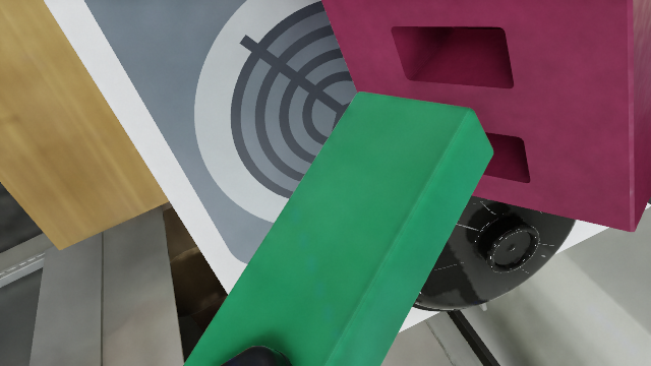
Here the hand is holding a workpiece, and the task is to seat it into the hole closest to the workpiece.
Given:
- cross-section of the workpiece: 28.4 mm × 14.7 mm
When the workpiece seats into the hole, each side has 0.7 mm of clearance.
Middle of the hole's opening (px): (449, 56)
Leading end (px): (424, 118)
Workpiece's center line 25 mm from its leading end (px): (364, 220)
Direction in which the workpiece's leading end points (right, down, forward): [0.51, -0.82, 0.26]
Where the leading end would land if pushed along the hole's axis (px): (478, 51)
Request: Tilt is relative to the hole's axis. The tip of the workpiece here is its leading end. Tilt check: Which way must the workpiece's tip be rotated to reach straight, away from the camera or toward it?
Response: The tip must be rotated 12° away from the camera.
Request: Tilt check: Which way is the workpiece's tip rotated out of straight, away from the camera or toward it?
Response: The tip is rotated 12° toward the camera.
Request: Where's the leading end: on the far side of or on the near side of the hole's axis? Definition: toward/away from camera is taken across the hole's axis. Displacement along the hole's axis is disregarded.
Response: Near side
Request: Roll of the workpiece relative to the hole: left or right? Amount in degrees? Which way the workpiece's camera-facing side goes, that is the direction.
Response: 0°
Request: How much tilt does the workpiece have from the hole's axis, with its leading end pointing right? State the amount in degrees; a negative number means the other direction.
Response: -8
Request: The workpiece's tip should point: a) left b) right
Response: b
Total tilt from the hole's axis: 15°
